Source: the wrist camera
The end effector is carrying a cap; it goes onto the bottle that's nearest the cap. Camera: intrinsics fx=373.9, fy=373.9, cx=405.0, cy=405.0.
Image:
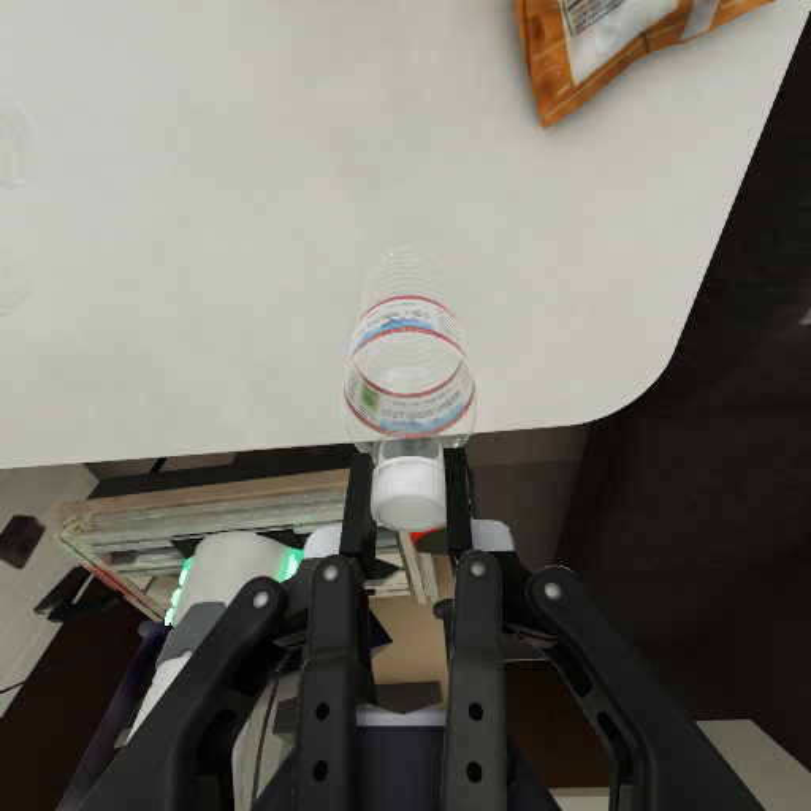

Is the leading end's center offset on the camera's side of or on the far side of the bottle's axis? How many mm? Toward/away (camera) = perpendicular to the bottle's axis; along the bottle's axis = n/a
far side, 0.5 mm
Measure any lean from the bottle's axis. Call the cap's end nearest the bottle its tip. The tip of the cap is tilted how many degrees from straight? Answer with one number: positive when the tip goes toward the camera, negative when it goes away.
+7°
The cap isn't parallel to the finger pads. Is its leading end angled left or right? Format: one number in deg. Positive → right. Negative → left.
0
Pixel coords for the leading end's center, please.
(410, 478)
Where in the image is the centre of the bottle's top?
(410, 455)
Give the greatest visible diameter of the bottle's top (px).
75 px
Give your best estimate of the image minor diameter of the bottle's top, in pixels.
52 px
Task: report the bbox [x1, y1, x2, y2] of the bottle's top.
[372, 427, 447, 479]
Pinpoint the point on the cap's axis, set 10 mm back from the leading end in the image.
(410, 502)
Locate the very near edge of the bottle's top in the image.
(409, 427)
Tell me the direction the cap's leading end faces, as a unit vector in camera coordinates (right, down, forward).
[0.02, -0.72, 0.69]
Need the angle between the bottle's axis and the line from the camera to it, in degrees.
46°
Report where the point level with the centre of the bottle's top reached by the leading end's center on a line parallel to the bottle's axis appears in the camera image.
(410, 456)
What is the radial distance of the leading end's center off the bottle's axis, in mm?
0.5 mm
